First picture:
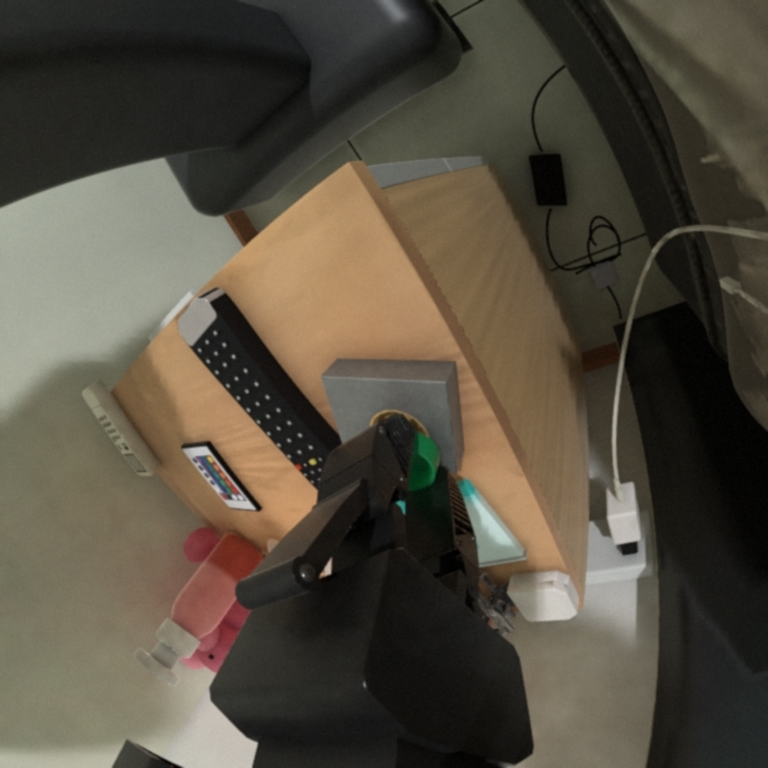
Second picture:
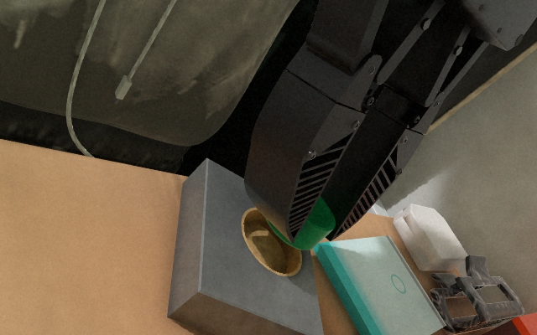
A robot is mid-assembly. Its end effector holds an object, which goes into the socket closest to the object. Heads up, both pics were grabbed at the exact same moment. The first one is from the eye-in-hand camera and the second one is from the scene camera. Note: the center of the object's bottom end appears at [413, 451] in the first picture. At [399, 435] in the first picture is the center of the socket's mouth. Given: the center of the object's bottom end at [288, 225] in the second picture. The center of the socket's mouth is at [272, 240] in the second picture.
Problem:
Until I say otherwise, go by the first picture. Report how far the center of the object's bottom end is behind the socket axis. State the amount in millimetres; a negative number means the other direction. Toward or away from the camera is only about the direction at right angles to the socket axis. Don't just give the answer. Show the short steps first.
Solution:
The first picture: leading end at [413, 451], socket at [399, 435]
The second picture: leading end at [288, 225], socket at [272, 240]
Let g be the gap along the axis, d the offset away from the first picture's camera, and s the offset to the right in the first picture
s ≈ 10.8 mm
In the first picture it looks 4.0 mm out along the axis: 0.72 g + 0.69 d - 0.02 s = 4.0
In the second picture it looks -0.9 mm across the axis (down is positive): 0.98 d - 0.19 s = -0.9
Solving: g = 4.7 mm, d = 1.2 mm
=> 1.2
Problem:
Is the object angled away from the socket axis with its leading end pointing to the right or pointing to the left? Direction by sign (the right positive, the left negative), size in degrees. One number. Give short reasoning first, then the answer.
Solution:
Leading end at [413, 451]
10 mm back along its center line: [408, 463]
If it were straight, that would be at [407, 464]
The difference has a component of 1.3 px to the right
At about 1.9 px/mm, that's 1.3 / 1.9 = 0.7 mm
Its tail end leans asin(0.7 / 10) = 4° that way, so its leading end points to the left
=> -4
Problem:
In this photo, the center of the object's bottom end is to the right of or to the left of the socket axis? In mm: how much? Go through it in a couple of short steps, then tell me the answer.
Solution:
Leading end at [413, 451], socket at [399, 435]
Gap along the axis ≈ 4.7 mm
Pushed straight in, it lands at [415, 445]
Its miss has a component of 19.5 px to the right
Scale that way ≈ 1.81 px/mm
Offset = 19.5 / 1.81 = 10.8 mm
=> 10.8 mm right
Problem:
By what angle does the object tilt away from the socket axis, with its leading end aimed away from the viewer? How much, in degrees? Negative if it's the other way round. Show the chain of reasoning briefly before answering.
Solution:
If it were straight, the object would be seen about 47° from end-on
It's seen about 43° from end-on
Its tail end leans 47 - 43 = 4° toward the viewer, so its leading end points away from the viewer
=> 4
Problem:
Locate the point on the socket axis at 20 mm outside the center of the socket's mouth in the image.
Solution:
[385, 460]
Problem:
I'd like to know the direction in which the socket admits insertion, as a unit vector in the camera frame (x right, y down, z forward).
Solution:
[0.37, -0.54, 0.76]
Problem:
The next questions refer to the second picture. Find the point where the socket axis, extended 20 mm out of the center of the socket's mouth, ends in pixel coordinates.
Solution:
[303, 215]
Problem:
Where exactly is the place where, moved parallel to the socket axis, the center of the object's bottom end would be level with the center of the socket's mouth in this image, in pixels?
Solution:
[281, 230]
